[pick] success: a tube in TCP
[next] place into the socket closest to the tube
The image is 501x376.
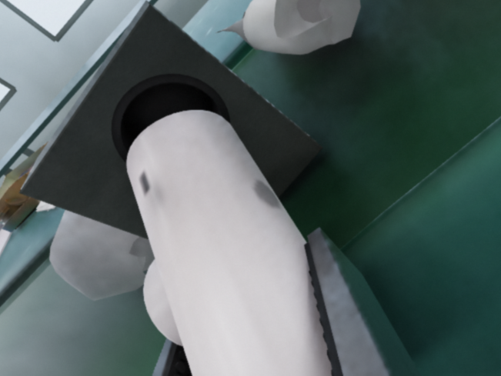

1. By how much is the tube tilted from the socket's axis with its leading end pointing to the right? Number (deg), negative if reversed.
-7
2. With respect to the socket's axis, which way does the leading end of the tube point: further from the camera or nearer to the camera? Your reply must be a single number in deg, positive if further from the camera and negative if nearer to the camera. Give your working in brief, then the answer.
Leading end at [182, 149]
50 mm back along its center line: [232, 255]
If it were straight, that would be at [205, 229]
The difference has a component of 42.0 px further from the camera
At about 2.36 px/mm, that's 42.0 / 2.36 = 17.8 mm
Its back end leans asin(17.8 / 50) = 21° that way, so its leading end points nearer to the camera
Final answer: -21
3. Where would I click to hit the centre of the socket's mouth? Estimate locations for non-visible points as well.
[174, 131]
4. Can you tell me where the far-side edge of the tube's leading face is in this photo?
[188, 179]
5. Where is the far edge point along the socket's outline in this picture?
[186, 171]
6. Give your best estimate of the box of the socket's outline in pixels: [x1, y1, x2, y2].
[120, 82, 222, 173]
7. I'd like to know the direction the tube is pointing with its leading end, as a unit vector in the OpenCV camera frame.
[-0.46, -0.70, 0.55]
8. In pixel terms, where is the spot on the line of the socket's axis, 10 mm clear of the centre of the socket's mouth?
[177, 140]
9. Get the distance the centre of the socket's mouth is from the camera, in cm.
14.9 cm
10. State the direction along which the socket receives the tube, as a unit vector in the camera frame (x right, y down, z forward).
[-0.33, -0.46, 0.82]
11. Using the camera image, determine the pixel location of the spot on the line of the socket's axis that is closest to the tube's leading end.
[179, 149]
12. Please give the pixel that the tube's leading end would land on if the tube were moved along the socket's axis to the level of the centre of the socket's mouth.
[176, 131]
